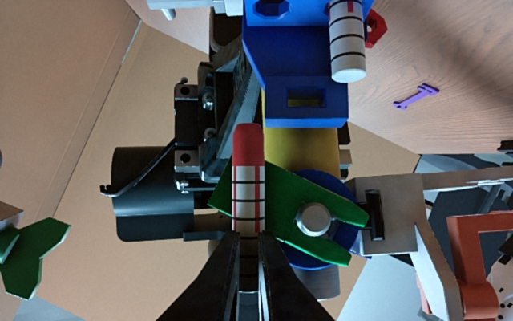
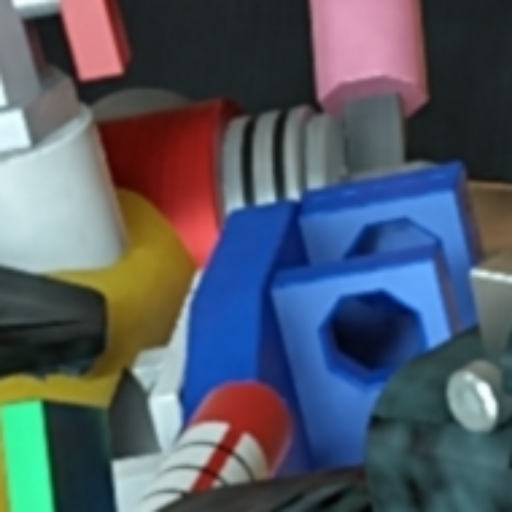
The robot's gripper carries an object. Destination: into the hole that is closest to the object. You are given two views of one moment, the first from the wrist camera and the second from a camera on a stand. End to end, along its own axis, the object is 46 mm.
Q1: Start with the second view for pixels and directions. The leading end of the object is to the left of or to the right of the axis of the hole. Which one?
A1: Left
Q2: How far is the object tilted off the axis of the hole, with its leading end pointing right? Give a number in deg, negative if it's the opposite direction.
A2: +6
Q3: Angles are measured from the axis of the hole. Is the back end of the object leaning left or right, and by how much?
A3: Left, 6°
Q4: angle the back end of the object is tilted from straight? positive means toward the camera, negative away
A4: -3°
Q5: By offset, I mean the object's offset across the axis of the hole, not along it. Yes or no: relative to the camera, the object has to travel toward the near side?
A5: No
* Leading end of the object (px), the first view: (248, 124)
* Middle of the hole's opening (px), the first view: (272, 8)
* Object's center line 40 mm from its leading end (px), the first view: (248, 266)
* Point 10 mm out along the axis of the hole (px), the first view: (272, 42)
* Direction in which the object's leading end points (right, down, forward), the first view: [0.00, -1.00, 0.04]
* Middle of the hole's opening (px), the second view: (373, 340)
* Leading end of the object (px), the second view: (252, 413)
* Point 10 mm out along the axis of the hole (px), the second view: (362, 379)
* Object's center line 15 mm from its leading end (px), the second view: (210, 481)
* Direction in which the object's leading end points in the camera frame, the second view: [0.23, -0.38, 0.90]
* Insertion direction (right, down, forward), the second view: [0.12, -0.37, 0.92]
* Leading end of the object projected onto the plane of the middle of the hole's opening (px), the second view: (298, 287)
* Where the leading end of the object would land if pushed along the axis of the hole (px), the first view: (248, 21)
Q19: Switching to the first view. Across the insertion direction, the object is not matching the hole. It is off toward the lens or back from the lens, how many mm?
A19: Back from the lens, 6.3 mm.
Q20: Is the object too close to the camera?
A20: No.
